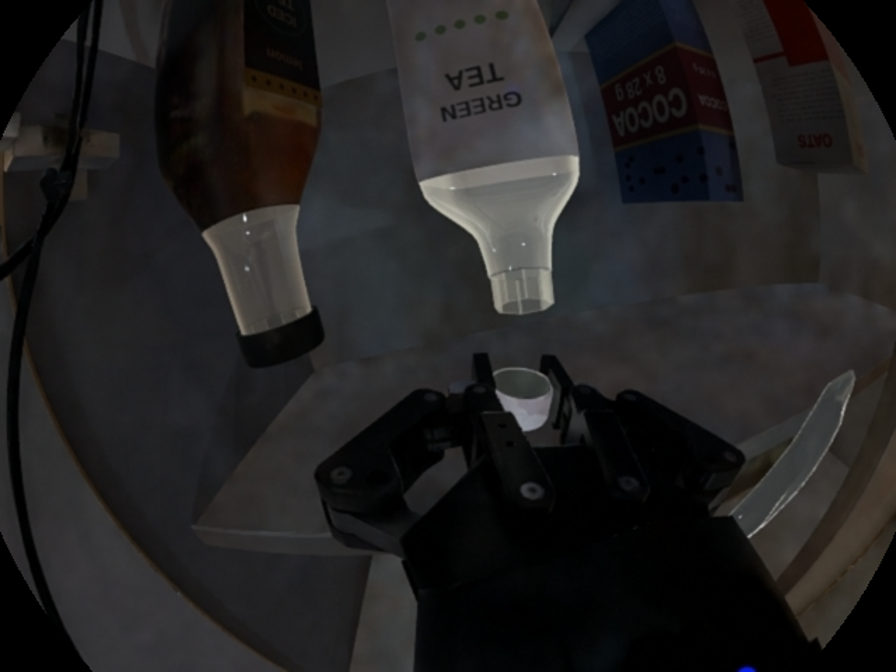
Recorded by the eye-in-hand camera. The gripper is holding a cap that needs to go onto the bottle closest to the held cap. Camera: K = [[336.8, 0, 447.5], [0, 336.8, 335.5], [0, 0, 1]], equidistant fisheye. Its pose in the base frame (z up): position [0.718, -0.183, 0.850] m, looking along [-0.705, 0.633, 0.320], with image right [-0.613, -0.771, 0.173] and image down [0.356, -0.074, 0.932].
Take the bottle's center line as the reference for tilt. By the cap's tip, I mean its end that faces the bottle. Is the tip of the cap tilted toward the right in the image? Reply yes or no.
yes
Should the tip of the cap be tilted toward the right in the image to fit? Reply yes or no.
no
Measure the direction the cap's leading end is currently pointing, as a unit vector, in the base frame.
[-0.08, -0.19, -0.98]
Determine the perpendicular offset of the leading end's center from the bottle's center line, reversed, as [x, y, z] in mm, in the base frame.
[-2.3, -4.2, 0.0]
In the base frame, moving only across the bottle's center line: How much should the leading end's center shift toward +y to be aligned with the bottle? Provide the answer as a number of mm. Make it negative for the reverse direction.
-4
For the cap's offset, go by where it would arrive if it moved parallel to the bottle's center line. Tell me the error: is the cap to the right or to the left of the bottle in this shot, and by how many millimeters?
To the left, 5 millimeters
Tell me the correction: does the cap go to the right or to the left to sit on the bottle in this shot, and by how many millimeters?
To the right, 5 millimeters
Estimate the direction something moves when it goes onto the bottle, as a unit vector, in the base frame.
[0.00, 0.00, -1.00]
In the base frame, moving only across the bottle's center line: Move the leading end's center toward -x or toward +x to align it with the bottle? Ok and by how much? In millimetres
-x, 2 mm
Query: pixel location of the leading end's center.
(521, 382)
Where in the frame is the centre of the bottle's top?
(524, 305)
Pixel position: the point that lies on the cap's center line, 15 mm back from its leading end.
(517, 410)
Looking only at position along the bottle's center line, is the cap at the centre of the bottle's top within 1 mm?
No
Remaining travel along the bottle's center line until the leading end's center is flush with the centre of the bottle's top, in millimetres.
36 mm
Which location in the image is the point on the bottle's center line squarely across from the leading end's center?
(531, 381)
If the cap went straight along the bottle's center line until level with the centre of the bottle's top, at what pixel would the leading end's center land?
(512, 306)
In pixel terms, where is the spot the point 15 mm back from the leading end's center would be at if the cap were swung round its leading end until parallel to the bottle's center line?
(523, 410)
